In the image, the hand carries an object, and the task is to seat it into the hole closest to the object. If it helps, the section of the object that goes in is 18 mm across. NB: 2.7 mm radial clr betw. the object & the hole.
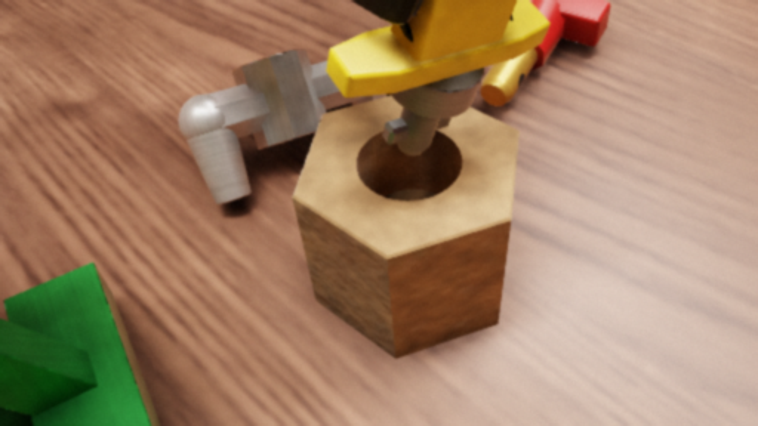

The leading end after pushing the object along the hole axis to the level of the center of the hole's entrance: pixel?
[411, 156]

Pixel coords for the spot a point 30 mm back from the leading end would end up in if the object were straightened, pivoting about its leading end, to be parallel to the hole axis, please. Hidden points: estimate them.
[406, 30]

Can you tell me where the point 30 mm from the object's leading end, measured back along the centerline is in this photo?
[445, 39]

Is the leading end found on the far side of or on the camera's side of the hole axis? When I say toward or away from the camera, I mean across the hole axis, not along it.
far side

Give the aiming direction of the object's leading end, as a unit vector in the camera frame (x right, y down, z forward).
[-0.18, 0.58, 0.79]

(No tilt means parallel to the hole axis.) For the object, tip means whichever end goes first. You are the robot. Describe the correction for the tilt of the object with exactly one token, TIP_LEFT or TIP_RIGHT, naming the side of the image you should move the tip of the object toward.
TIP_RIGHT

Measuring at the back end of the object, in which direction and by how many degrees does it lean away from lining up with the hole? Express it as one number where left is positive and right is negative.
-14°

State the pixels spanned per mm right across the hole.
4.5

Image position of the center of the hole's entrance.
[409, 161]

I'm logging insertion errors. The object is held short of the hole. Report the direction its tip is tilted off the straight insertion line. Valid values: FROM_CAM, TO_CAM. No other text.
FROM_CAM

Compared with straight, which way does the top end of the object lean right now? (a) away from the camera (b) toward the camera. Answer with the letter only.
b

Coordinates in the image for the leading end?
[410, 146]

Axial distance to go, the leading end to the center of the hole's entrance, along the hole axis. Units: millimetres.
3 mm
